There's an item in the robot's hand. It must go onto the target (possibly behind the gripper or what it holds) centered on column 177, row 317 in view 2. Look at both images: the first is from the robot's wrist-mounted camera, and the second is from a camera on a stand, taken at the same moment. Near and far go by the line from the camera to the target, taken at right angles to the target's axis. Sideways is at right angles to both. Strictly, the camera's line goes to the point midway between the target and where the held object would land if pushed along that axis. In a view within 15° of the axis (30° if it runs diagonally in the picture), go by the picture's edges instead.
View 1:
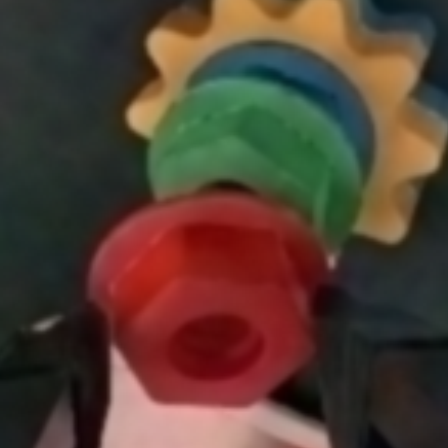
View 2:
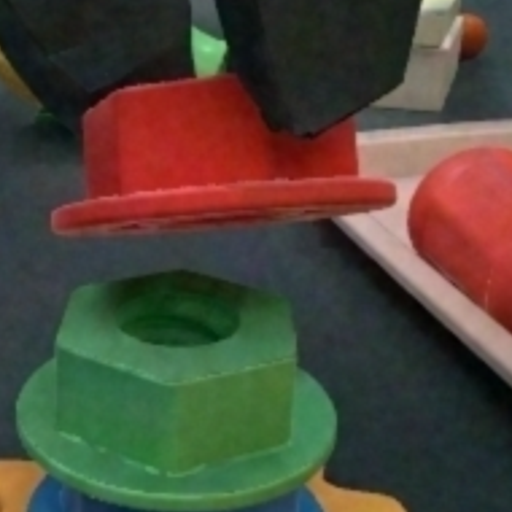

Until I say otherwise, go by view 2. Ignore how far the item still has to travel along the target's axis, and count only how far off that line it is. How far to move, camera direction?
2.8 mm toward the camera.

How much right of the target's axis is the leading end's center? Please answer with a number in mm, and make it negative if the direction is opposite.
4.0

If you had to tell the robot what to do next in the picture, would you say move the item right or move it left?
I'd say move it left.

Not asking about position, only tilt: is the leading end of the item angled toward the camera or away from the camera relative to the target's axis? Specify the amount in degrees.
Toward, 23°

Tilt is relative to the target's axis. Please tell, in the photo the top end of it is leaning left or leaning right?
left

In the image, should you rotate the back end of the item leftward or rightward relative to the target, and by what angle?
Rightward, 6°
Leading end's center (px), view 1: [209, 283]
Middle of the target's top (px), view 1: [229, 218]
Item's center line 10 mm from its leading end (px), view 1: [214, 334]
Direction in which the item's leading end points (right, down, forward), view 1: [-0.01, -0.63, 0.78]
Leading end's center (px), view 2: [220, 221]
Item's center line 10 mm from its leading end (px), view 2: [213, 123]
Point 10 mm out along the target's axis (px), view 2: [180, 227]
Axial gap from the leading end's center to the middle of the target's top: 9.7 mm
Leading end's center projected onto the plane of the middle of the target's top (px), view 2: [215, 307]
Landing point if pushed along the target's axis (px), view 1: [230, 246]
